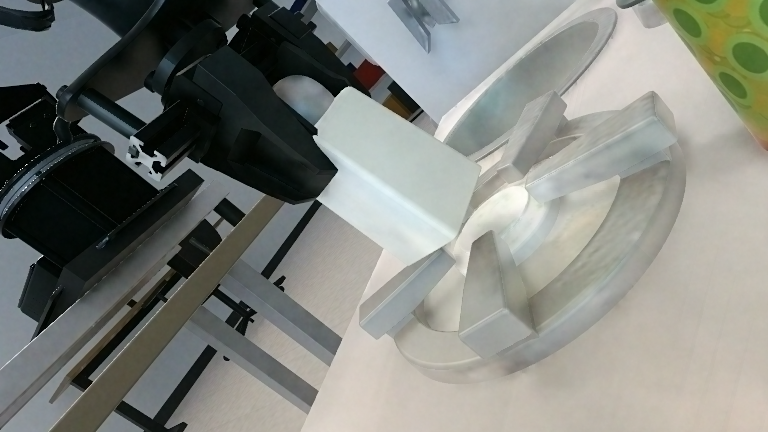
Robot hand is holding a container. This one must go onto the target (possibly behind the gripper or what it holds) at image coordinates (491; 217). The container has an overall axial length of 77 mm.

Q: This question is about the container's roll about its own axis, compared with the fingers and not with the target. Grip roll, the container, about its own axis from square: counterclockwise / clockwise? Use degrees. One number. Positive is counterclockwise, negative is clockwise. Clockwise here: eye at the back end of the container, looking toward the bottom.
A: -13
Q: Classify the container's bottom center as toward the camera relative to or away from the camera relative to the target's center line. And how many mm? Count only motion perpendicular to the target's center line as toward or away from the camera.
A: toward, 11.6 mm
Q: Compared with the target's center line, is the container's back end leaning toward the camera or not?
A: no
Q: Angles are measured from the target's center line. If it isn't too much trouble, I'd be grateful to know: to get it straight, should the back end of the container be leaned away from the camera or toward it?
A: Toward
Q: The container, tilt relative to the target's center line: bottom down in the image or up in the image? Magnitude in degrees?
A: up, 9°
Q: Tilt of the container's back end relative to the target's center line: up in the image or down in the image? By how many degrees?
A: down, 9°
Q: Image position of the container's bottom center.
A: [444, 217]
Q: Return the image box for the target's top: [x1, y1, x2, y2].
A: [458, 185, 527, 251]
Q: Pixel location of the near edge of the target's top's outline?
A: [507, 230]
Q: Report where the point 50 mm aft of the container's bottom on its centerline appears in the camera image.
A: [332, 142]
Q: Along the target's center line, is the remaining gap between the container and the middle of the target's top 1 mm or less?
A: no
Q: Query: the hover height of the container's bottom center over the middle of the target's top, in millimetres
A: 18.6 mm
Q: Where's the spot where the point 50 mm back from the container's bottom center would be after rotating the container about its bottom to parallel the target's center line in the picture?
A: [346, 125]
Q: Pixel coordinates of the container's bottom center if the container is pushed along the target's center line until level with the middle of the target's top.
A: [476, 248]
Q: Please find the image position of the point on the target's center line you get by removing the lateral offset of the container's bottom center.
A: [460, 187]
